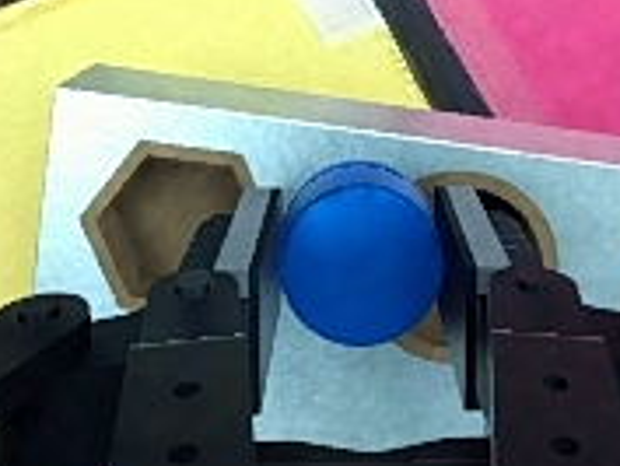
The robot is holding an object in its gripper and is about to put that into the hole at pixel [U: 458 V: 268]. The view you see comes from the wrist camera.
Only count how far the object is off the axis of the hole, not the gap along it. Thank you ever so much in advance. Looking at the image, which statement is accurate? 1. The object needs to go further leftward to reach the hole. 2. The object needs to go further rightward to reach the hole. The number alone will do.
2

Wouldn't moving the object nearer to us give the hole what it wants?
No

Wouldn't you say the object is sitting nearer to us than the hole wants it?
Yes

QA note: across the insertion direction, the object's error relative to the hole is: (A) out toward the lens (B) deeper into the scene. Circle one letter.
A

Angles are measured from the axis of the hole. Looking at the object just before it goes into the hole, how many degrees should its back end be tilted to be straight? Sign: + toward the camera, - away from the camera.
-4°

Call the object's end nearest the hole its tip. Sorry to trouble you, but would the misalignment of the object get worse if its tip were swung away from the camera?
Yes

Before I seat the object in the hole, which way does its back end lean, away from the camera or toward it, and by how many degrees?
Toward the camera, by 4 degrees.
